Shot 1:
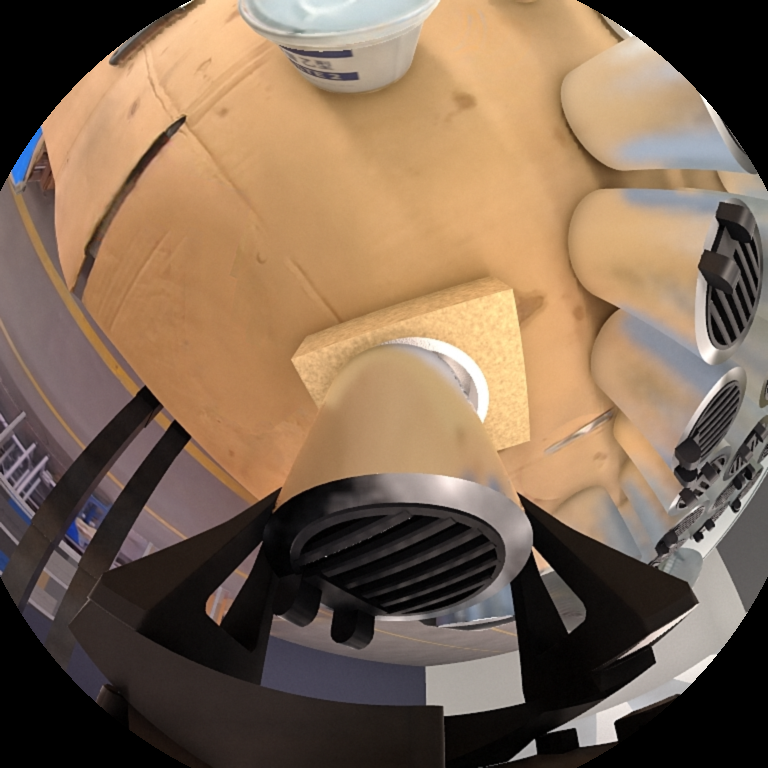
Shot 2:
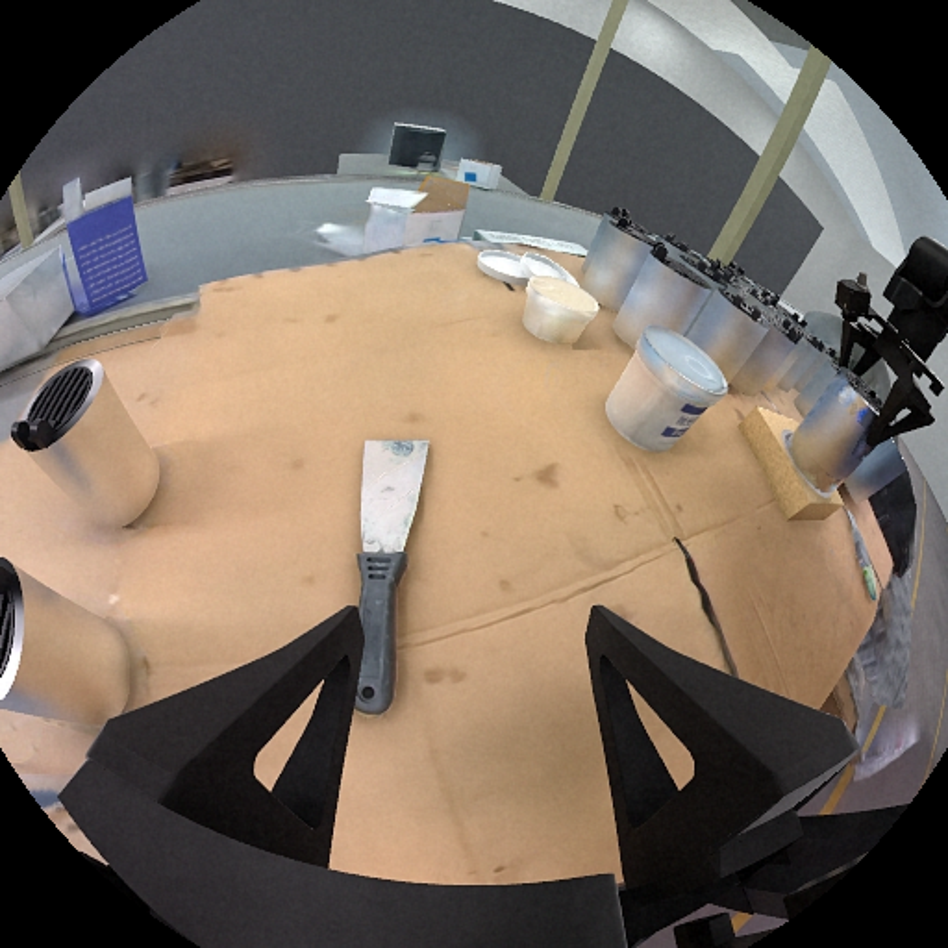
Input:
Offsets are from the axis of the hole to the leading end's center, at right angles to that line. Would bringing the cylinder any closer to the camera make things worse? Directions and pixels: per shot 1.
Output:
Yes
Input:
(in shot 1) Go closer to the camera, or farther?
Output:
Farther.
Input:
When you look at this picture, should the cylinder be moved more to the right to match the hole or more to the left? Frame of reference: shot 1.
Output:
right
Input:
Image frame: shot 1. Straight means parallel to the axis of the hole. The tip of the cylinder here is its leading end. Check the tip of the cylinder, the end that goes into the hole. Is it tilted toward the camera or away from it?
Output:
Away from it
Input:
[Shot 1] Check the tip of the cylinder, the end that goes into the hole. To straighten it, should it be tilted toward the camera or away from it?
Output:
Toward the camera
